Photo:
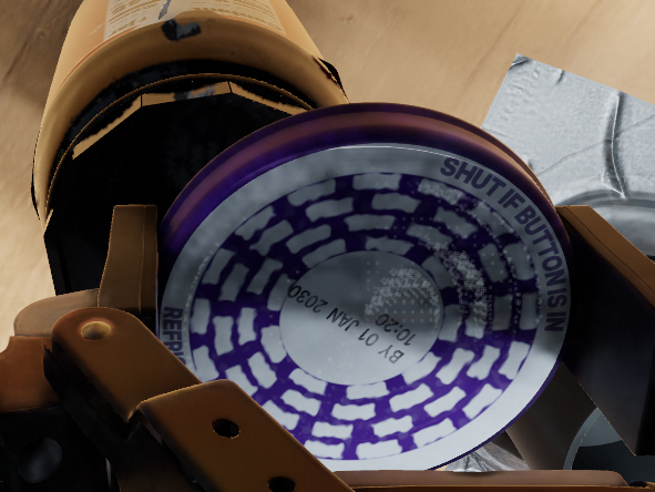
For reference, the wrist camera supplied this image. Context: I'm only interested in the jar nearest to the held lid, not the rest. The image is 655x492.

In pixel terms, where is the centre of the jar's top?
x=209, y=251
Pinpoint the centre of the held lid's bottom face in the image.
x=352, y=293
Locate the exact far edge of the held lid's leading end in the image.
x=391, y=448
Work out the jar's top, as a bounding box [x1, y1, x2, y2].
[46, 94, 371, 393]
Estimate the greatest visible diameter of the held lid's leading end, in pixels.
424
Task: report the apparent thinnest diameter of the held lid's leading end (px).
348
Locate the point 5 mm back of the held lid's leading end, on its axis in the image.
x=358, y=311
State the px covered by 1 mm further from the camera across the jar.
5.0
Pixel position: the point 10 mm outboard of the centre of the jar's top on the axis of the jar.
x=213, y=276
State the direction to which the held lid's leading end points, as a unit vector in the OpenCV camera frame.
[-0.01, -0.43, 0.90]
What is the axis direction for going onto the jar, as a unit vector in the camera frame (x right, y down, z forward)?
[-0.02, -0.34, 0.94]
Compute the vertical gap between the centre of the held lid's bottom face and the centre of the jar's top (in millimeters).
23
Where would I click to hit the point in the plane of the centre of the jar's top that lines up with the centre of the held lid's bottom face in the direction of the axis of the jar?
x=326, y=232
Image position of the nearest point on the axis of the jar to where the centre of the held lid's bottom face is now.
x=218, y=314
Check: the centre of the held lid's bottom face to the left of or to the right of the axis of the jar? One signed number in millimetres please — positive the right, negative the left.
+21
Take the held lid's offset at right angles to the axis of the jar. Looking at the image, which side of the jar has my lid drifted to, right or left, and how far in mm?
Right, 21 mm
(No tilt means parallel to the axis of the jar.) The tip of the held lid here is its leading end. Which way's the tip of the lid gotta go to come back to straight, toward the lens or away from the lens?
Away
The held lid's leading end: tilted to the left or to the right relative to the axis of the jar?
right
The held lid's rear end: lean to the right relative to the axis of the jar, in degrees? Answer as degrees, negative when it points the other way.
-2
